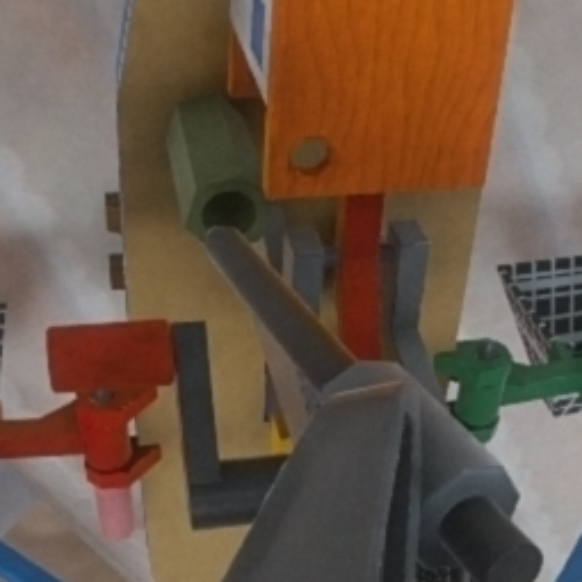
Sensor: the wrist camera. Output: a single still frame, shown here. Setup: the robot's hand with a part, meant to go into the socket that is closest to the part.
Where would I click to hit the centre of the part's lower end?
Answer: [215, 234]

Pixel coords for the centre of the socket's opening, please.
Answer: [229, 215]

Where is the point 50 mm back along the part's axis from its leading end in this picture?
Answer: [293, 326]

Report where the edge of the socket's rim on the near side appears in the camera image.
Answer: [223, 191]

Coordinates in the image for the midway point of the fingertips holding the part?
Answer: [412, 441]

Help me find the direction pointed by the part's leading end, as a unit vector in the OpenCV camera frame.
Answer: [-0.43, -0.27, 0.86]

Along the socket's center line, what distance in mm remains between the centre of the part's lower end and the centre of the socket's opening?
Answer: 14.9 mm

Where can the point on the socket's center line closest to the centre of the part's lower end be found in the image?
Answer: [238, 248]

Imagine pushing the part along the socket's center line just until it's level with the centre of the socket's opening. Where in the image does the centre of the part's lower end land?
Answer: [207, 201]

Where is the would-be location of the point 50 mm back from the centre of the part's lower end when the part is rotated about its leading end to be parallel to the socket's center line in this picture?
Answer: [252, 373]

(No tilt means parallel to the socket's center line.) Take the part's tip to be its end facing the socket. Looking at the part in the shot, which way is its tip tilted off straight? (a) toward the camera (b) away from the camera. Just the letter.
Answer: b

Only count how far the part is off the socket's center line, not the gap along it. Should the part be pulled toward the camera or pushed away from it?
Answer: pushed

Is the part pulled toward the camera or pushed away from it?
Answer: pulled

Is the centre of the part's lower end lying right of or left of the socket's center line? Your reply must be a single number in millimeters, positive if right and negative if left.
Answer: -4.4

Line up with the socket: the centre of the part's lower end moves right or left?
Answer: Right

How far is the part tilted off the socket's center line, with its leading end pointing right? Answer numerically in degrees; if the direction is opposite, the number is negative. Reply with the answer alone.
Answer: -11.4
